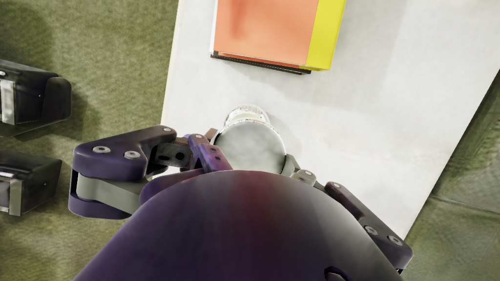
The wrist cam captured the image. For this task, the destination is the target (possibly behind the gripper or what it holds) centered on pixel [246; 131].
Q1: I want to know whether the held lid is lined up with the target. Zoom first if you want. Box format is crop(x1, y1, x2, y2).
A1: crop(180, 70, 340, 230)
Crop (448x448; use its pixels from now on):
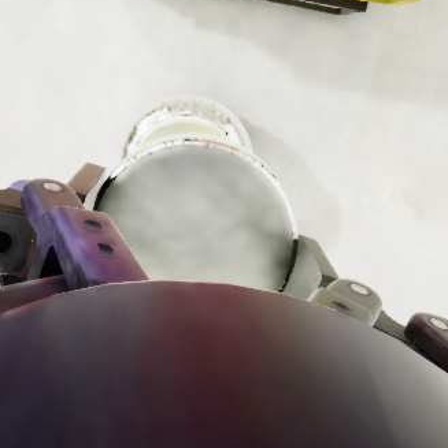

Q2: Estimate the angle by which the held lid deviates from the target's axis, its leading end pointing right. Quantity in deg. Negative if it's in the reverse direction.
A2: 0

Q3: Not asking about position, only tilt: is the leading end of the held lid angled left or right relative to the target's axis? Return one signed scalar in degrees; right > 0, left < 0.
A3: 0

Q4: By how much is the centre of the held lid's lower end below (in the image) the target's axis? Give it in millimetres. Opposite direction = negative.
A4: -12.5

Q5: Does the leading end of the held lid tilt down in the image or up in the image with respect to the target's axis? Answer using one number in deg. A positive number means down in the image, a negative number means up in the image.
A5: 1

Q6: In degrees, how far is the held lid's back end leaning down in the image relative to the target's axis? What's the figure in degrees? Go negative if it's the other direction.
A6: -1

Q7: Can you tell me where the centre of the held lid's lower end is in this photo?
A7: (192, 231)

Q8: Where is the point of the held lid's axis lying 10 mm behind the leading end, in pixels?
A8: (192, 241)

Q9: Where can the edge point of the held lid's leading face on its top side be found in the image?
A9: (192, 132)

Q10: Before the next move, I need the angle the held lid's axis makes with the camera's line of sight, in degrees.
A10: 18°

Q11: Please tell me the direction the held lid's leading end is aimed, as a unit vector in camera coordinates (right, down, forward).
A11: [0.00, -0.25, 0.97]

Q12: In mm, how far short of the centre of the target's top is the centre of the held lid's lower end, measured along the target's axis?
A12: Hard to tell from nearly end-on: roughly 126 to 159 mm. A side view would settle it.

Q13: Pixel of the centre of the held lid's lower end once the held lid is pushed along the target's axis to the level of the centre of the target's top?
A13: (192, 151)

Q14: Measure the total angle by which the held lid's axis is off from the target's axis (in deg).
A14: 1°
